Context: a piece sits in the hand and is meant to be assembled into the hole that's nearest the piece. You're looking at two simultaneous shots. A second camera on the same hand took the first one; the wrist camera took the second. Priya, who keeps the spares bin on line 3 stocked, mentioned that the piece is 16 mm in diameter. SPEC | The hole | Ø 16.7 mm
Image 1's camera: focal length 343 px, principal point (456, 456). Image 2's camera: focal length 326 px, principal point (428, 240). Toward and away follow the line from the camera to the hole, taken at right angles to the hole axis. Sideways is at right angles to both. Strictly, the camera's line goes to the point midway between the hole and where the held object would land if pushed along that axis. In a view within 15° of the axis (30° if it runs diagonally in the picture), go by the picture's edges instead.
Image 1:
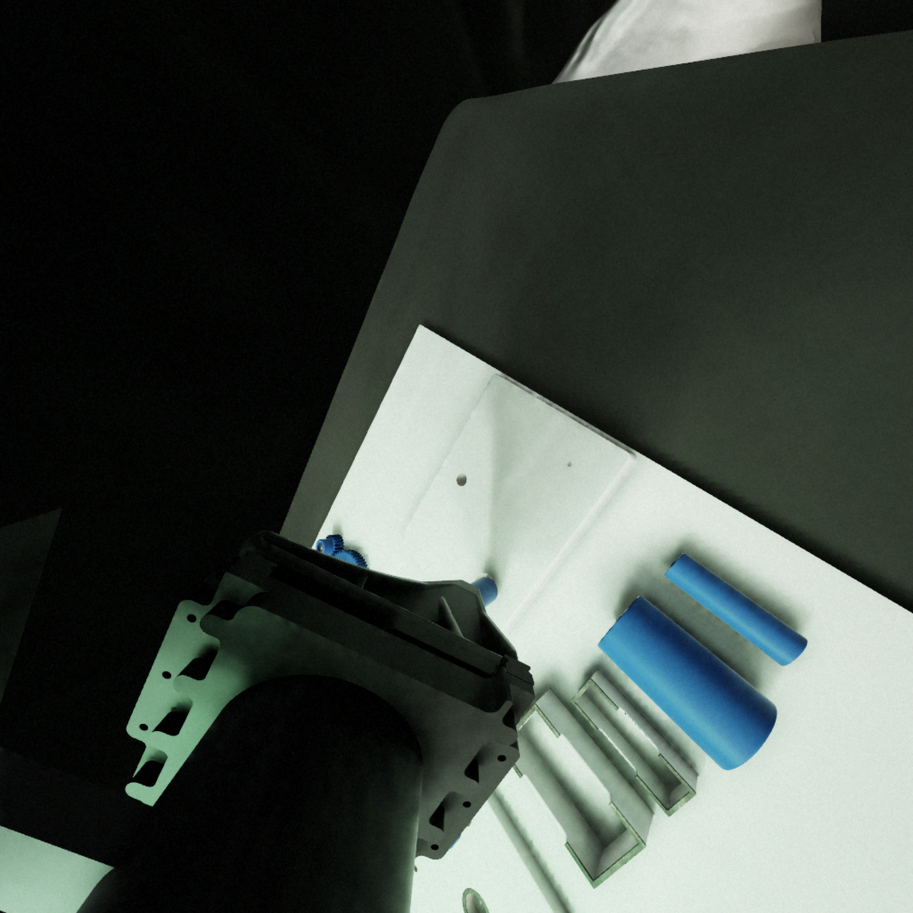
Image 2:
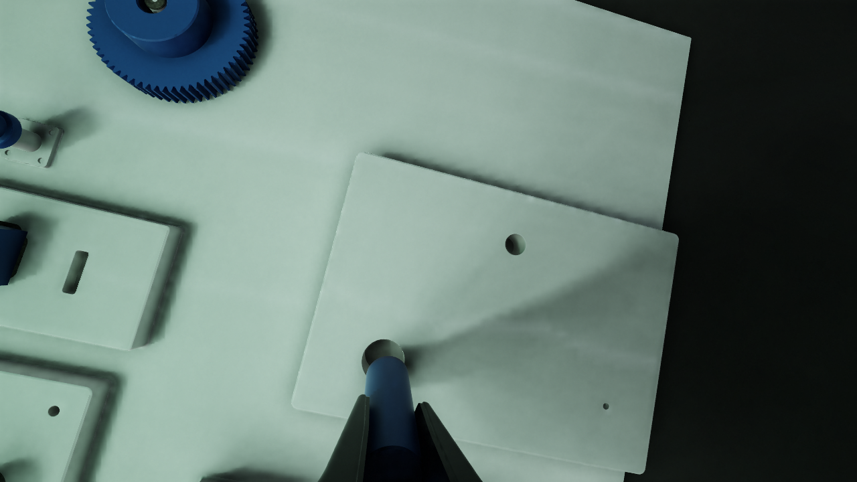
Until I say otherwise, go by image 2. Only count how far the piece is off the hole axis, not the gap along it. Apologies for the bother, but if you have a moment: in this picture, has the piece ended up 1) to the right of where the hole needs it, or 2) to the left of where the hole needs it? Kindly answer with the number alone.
1

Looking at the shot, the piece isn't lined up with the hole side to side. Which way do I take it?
Left

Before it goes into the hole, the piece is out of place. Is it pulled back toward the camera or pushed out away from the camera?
Pushed out

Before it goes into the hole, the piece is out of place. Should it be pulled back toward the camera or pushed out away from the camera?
Pulled back

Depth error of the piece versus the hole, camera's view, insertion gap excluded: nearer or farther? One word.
farther

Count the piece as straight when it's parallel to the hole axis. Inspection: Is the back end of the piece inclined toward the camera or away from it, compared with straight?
The back end is inclined 9.5° away from the camera.

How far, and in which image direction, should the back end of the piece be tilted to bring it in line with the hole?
2.3° to the left

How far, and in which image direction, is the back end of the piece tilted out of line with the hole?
2.3° to the right

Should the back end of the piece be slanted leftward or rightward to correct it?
It should be slanted leftward.
